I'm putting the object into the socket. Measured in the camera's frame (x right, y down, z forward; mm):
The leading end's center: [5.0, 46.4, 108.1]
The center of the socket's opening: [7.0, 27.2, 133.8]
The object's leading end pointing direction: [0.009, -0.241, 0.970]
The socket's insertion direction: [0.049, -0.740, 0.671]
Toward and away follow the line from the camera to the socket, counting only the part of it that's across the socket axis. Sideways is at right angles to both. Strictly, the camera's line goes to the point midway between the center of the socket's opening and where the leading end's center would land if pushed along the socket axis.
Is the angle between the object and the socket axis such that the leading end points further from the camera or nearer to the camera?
Further
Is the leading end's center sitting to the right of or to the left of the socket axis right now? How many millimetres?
0 mm
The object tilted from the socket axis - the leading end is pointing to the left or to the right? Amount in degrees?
Left, 3°
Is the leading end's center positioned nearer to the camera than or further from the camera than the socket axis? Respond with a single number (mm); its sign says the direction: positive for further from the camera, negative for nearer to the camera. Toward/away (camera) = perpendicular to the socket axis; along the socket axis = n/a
-6
